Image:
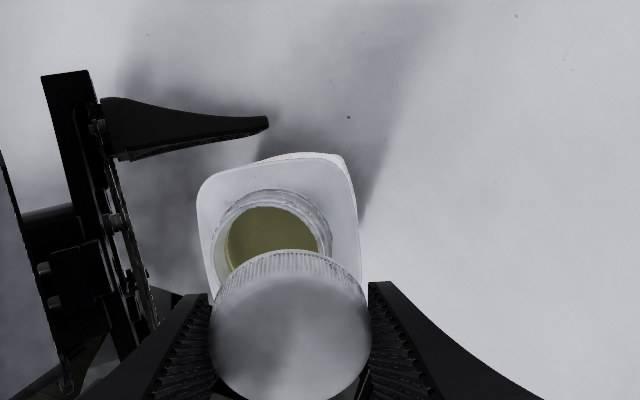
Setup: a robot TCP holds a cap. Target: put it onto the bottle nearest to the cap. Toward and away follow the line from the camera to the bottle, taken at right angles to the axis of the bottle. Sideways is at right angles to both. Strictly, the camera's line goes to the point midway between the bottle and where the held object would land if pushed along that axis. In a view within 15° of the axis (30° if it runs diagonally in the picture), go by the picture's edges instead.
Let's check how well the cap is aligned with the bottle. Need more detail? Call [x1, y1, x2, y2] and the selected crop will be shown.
[180, 100, 480, 400]
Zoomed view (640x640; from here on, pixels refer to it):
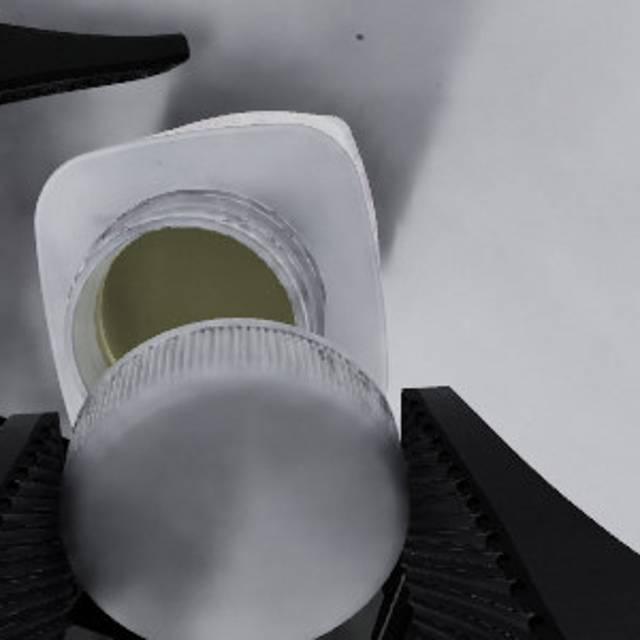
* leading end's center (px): (236, 464)
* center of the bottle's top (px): (184, 338)
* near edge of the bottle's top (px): (237, 227)
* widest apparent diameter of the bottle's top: 248 px
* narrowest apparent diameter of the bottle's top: 239 px
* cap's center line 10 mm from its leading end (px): (237, 518)
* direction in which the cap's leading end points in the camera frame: [-0.07, -0.36, 0.93]
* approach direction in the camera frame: [0.05, -0.11, 0.99]
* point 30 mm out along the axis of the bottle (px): (140, 401)
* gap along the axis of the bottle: 23.2 mm
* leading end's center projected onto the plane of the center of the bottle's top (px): (254, 406)
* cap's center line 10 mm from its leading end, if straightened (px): (225, 497)
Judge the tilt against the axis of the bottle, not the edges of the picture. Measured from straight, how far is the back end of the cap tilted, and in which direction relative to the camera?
10.4°, away from the camera
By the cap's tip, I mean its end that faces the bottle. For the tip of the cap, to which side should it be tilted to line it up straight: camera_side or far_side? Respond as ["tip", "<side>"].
["tip", "far_side"]
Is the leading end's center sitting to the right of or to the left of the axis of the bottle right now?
right
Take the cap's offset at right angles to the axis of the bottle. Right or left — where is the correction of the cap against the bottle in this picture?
Left
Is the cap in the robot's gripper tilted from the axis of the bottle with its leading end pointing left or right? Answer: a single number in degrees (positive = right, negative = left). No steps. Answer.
-12.6
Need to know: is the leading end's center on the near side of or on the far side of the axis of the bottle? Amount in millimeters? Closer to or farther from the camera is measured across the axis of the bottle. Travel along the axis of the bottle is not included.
far side, 4.5 mm
